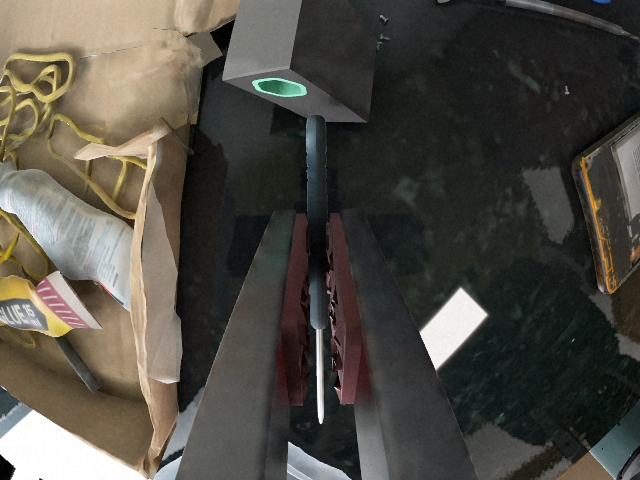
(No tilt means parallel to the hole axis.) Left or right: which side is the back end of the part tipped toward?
Right
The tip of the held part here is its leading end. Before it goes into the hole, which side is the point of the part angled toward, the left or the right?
It's angled toward the left.
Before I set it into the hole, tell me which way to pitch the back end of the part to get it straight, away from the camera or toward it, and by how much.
Away from the camera by 3°
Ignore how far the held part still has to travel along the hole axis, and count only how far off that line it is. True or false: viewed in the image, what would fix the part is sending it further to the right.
False
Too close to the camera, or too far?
Too far.
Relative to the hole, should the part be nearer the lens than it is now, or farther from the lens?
Nearer
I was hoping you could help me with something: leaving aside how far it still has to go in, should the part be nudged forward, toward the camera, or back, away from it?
forward
